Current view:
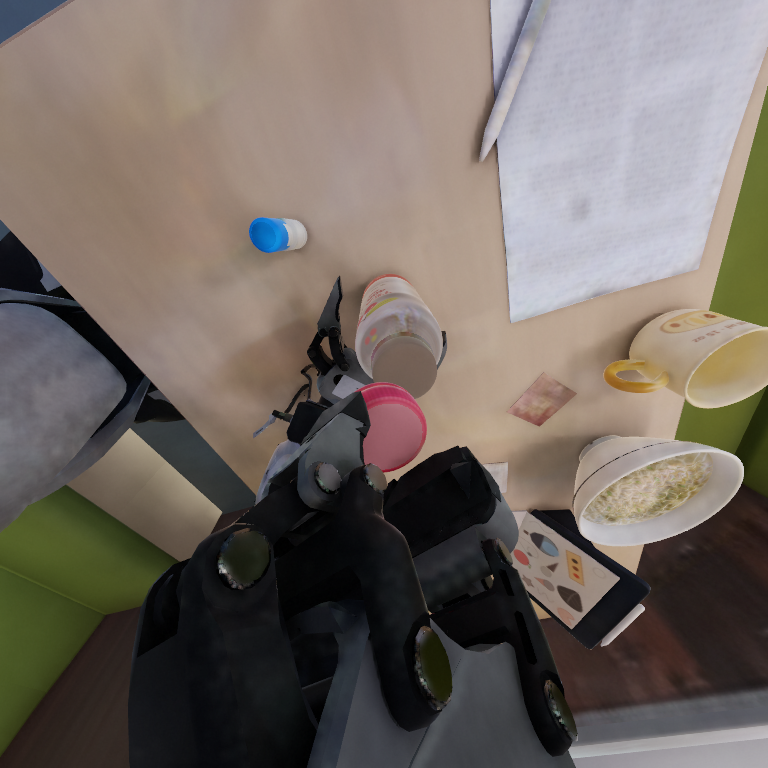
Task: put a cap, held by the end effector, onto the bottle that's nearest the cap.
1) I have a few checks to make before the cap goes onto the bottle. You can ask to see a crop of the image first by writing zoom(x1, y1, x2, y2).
zoom(260, 290, 470, 500)
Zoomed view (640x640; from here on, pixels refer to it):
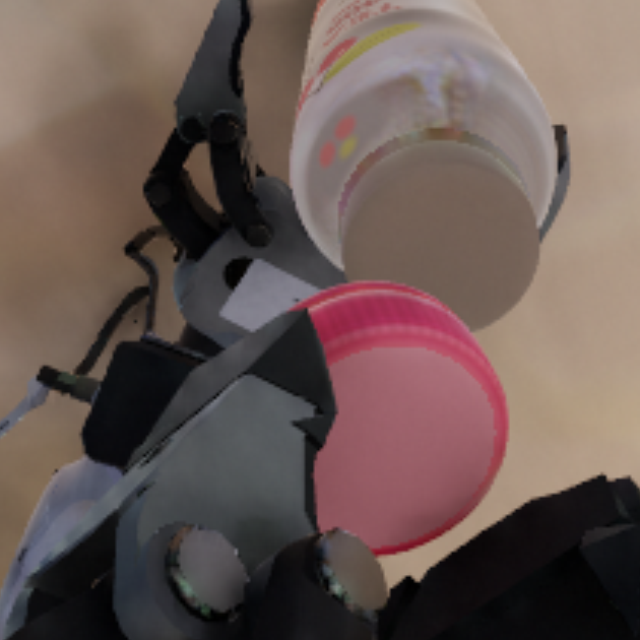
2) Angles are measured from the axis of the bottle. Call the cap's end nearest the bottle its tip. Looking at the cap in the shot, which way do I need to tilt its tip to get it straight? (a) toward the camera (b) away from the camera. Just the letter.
a
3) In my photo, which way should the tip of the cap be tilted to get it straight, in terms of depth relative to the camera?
Toward the camera
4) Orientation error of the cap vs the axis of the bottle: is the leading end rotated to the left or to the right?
left
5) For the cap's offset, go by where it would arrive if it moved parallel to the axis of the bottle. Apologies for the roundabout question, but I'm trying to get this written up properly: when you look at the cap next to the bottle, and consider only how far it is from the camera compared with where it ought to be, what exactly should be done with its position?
Move it closer to the camera
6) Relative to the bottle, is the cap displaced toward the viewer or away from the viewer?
Away from the viewer
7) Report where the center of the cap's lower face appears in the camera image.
[363, 396]
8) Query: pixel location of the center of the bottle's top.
[441, 257]
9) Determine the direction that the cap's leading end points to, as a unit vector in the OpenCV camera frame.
[-0.22, -0.33, 0.92]
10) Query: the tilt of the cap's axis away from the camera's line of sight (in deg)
30°
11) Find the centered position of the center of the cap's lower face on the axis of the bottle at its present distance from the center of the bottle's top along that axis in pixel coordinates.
[458, 333]
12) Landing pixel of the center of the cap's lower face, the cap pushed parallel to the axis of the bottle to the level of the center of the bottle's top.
[361, 314]
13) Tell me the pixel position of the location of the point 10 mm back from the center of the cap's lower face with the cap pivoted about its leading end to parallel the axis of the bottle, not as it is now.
[364, 436]
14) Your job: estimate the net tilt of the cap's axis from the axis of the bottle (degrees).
15°
